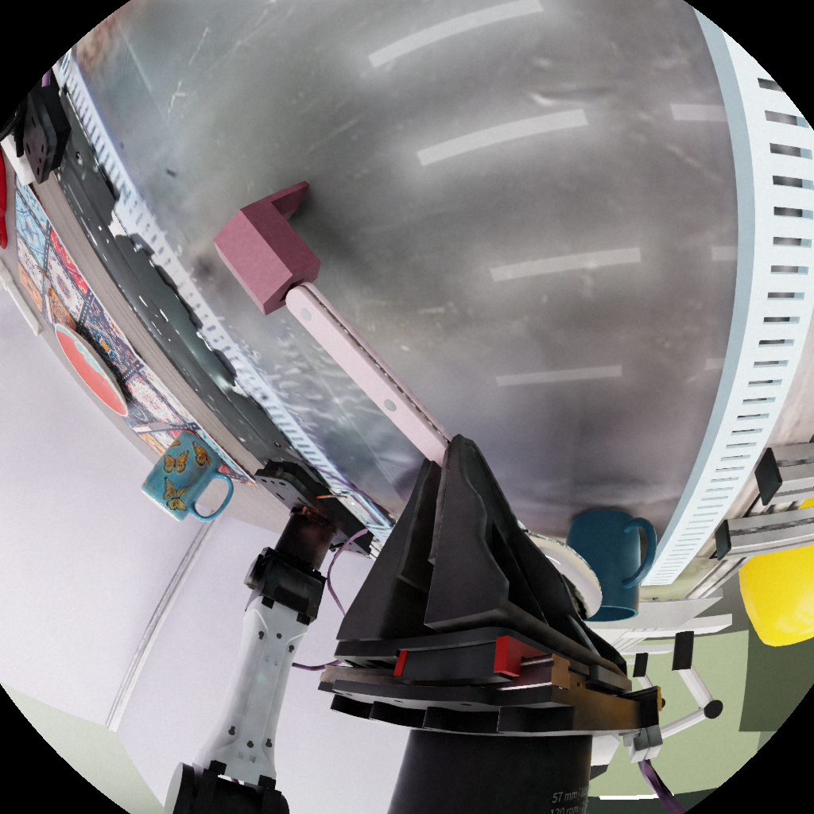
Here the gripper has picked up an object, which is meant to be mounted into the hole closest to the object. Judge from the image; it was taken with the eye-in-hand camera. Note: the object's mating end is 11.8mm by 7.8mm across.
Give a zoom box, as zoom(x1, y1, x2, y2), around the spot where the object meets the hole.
zoom(250, 250, 370, 370)
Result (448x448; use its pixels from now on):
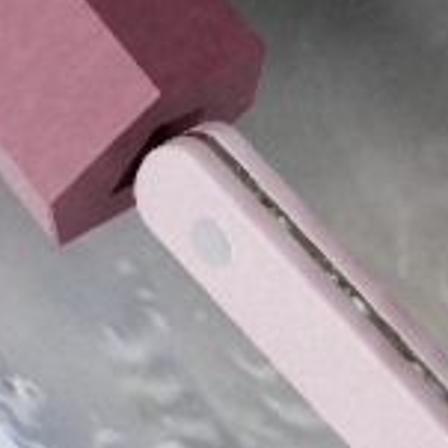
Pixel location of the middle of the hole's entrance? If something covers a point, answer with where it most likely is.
(158, 150)
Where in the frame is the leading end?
(164, 149)
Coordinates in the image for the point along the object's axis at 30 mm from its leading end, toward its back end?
(360, 363)
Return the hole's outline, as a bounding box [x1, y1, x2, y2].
[107, 102, 211, 197]
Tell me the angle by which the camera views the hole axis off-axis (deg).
75°
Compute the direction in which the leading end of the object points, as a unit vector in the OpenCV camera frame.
[-0.67, -0.73, -0.17]
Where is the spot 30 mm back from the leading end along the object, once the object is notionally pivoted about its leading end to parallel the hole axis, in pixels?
(347, 375)
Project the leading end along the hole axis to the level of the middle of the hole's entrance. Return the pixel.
(148, 128)
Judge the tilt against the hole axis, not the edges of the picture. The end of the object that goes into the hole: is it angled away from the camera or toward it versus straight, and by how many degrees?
Away from the camera, 3°
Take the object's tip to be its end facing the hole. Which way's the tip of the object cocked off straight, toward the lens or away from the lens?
Away
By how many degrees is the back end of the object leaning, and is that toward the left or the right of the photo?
3°, toward the right.
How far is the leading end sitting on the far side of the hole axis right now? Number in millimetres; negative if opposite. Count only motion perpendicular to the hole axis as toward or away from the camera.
-9
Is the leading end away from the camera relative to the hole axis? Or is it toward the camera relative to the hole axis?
toward
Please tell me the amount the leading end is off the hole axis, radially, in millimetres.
9 mm
